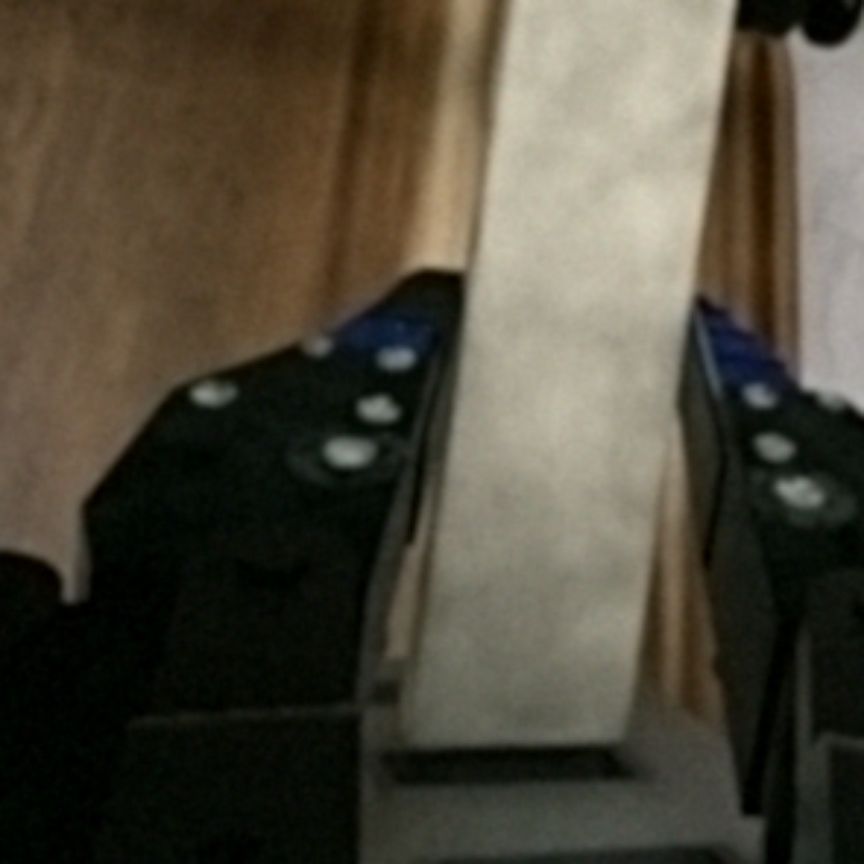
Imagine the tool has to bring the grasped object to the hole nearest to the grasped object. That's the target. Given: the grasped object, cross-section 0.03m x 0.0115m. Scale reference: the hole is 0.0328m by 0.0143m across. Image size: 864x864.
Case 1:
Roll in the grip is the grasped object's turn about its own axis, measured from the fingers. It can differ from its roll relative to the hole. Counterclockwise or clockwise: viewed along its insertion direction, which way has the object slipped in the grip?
It has slipped counterclockwise in the grip.

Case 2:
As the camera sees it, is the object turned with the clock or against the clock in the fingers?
against

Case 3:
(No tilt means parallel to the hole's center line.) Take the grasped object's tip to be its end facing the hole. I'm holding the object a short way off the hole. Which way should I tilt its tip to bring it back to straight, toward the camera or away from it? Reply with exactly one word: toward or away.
toward

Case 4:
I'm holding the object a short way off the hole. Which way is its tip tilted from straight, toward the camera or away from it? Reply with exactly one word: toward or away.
away

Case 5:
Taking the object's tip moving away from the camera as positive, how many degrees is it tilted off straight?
14°

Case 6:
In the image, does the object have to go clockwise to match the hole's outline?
No.

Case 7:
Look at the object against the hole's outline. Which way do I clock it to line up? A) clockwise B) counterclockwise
B
